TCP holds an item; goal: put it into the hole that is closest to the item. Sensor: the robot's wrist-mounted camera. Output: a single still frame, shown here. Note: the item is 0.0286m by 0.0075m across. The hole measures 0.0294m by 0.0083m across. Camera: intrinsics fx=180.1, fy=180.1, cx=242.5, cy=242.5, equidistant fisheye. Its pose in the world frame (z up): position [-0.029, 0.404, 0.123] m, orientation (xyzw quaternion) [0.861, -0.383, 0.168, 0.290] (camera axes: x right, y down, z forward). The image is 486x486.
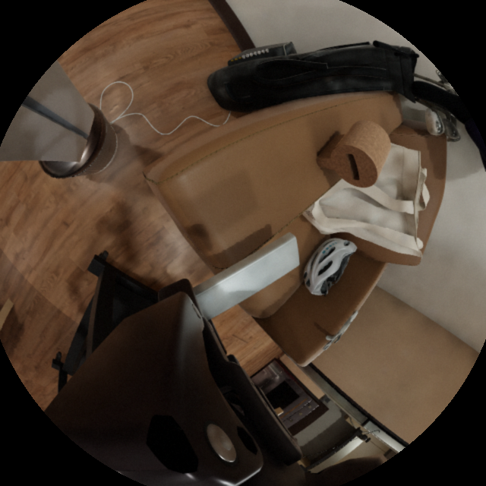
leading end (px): (295, 249)
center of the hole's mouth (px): (353, 167)
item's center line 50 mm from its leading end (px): (233, 287)
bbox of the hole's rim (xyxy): [346, 153, 359, 180]
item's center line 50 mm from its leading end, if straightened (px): (249, 304)
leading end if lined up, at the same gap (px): (294, 249)
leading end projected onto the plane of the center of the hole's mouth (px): (354, 167)

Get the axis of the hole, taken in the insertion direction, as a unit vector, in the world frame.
[1.00, 0.00, 0.00]

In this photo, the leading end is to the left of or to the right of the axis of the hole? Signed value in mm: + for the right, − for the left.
+1

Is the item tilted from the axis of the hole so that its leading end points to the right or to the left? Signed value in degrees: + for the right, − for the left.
+17

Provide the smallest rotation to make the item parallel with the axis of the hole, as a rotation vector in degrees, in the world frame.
[0, 7, 20]

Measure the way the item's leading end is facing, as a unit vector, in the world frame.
[0.93, -0.34, 0.12]

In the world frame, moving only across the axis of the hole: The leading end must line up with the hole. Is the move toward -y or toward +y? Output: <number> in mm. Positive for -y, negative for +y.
0

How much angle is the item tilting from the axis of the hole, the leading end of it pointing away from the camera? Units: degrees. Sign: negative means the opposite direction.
+12

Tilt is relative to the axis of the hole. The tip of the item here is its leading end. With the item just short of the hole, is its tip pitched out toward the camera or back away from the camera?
Back away from the camera

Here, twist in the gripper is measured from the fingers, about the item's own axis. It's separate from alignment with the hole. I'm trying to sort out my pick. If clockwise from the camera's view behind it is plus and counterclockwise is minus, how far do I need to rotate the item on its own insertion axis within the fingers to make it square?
-6°

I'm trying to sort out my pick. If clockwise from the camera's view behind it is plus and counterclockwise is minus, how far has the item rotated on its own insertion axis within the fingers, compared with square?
6°

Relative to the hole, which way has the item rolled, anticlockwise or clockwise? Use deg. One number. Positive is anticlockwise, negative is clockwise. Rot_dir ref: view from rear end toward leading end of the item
-2

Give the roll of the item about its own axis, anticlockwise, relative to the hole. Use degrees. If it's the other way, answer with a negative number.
-2
